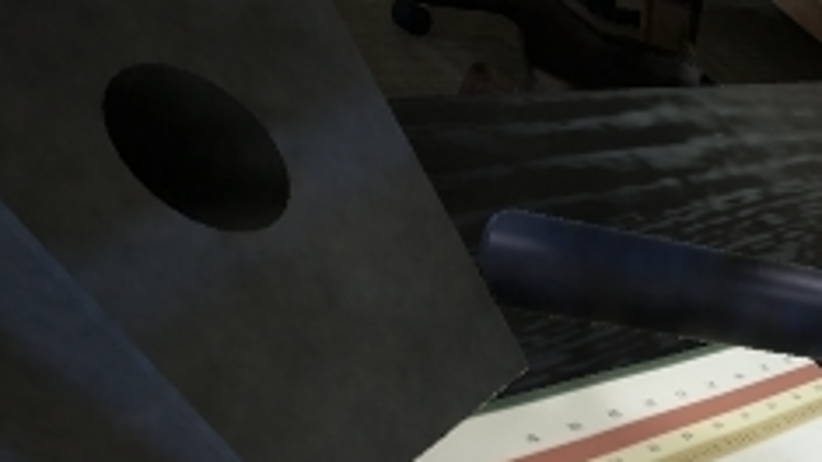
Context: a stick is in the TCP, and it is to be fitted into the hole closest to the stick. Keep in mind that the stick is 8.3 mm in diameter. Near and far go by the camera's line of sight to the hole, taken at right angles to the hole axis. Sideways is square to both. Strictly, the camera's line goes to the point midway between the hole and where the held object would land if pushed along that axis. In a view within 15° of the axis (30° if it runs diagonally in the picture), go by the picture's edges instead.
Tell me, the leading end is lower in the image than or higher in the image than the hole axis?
lower
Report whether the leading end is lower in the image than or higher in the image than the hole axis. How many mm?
lower, 8 mm
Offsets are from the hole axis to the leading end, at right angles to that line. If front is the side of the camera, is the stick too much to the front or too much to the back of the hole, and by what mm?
Too much to the back, 4 mm.
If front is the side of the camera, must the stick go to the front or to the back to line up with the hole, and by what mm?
To the front, 4 mm.
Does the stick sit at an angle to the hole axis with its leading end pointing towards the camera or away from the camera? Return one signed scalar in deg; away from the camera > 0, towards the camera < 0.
-7.8
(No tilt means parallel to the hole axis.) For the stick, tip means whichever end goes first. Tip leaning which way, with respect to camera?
Toward the camera.
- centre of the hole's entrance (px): (206, 152)
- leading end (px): (505, 259)
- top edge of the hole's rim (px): (164, 64)
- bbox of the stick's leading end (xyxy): [475, 206, 530, 309]
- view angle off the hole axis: 44.9°
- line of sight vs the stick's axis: 64.6°
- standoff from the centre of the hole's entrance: 16 mm
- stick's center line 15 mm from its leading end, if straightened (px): (688, 255)
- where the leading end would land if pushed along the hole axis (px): (306, 262)
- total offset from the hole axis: 9 mm
